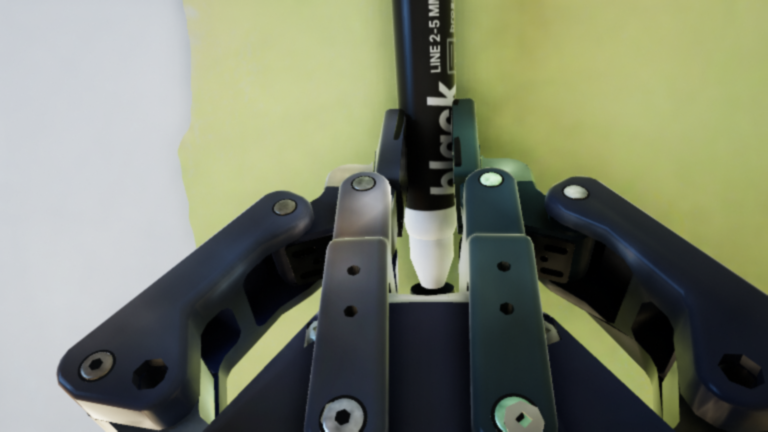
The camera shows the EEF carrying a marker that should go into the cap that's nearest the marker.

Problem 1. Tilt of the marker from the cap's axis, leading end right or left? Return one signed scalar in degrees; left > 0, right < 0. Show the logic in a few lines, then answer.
Leading end at (432, 283)
50 mm back along its center line: (427, 136)
If it were straight, that would be at (425, 135)
The difference has a component of 2.3 px right
At about 3.19 px/mm, that's 2.3 / 3.19 = 0.7 mm
Its rear end leans asin(0.7 / 50) = 1° that way, so its leading end points left
Final answer: 1

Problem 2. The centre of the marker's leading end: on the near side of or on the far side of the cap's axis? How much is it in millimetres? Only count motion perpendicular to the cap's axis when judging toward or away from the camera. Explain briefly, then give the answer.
Leading end at (432, 283), cap at (432, 289)
Gap along the axis ≈ 1.3 mm
Pushed straight in, it lands at (433, 287)
Its miss has a component of 1.7 px to the far side
Scale that way ≈ 1.07 px/mm
Offset = 1.7 / 1.07 = 1.6 mm
Final answer: 1.6 mm to the far side

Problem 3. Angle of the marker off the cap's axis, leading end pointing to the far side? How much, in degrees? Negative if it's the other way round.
5

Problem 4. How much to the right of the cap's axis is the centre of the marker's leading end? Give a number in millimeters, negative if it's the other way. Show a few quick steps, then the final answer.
Leading end at (432, 283), cap at (432, 289)
Gap along the axis ≈ 1.3 mm
Pushed straight in, it lands at (433, 287)
Its miss has a component of 0.9 px right
Scale that way ≈ 2.95 px/mm
Offset = 0.9 / 2.95 = 0.3 mm
Final answer: 0.3

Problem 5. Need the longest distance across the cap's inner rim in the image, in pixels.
43

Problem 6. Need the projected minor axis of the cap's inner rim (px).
16

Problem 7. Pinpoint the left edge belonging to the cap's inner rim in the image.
(410, 289)

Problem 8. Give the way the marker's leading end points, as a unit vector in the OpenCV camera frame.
[0.06, 0.95, 0.30]

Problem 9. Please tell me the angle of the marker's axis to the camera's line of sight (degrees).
65

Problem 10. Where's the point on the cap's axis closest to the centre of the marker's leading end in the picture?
(432, 285)
